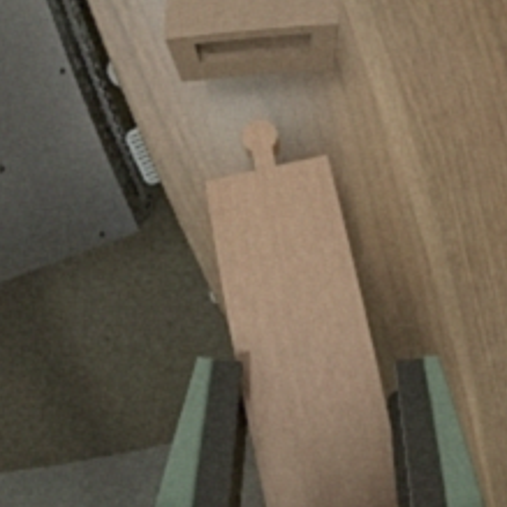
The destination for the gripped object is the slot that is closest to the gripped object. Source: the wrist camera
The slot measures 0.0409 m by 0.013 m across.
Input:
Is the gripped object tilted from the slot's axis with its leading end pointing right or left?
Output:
left
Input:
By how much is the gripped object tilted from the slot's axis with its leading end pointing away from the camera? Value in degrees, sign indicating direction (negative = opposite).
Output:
1
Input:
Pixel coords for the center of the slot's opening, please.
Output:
[254, 48]
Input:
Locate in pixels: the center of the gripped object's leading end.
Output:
[258, 126]
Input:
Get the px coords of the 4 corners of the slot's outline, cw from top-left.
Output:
[194, 43], [311, 33], [311, 53], [200, 63]
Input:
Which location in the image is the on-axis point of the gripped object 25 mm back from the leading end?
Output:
[272, 197]
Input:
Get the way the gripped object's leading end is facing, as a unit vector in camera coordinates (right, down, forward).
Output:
[-0.20, -0.92, 0.33]
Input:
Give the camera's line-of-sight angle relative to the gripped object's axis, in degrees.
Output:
63
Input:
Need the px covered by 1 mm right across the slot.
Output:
2.8
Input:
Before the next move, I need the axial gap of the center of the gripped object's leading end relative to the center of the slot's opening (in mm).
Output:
31
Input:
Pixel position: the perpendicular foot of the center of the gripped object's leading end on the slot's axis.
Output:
[259, 126]
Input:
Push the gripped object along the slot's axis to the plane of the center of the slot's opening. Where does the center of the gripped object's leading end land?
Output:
[253, 48]
